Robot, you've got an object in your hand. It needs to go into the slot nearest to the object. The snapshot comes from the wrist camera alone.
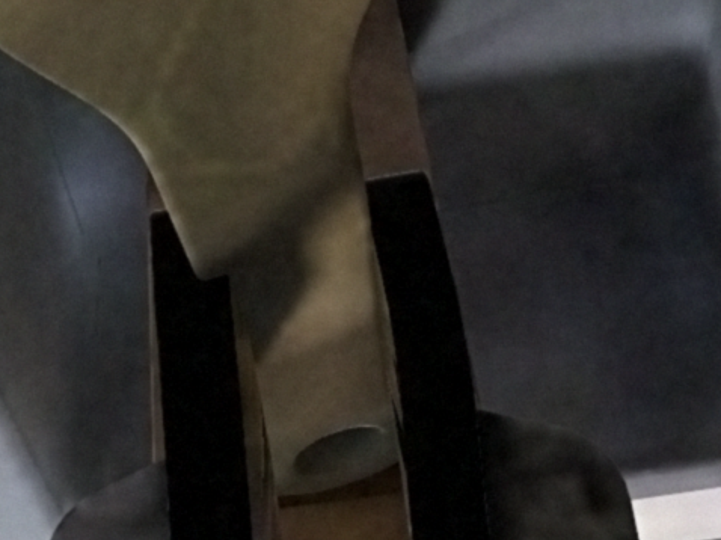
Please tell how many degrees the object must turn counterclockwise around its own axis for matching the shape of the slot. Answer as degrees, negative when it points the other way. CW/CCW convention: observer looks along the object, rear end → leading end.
-10
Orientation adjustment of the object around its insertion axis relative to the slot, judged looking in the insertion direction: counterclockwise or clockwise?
clockwise
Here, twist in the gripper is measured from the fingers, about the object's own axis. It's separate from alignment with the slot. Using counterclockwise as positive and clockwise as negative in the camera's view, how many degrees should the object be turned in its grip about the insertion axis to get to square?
-10°
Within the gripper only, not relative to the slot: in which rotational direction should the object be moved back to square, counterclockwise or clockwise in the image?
Clockwise
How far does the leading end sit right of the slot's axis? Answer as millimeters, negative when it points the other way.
3.6
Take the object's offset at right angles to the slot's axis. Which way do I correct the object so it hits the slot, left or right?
left
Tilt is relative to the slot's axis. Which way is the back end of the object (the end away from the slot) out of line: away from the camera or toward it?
Toward it
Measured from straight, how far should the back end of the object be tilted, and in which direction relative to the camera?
6°, away from the camera
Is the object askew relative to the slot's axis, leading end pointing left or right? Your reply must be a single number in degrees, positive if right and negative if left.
3
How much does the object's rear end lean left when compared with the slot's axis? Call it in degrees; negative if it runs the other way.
3
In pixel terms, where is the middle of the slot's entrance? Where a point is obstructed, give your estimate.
(317, 466)
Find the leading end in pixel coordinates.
(340, 452)
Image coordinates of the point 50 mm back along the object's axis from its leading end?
(300, 302)
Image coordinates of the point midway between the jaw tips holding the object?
(289, 229)
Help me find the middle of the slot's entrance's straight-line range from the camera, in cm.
19.5 cm
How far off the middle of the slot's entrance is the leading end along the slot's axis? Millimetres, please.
4.0 mm
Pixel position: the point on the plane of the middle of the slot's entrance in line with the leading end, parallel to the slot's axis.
(342, 464)
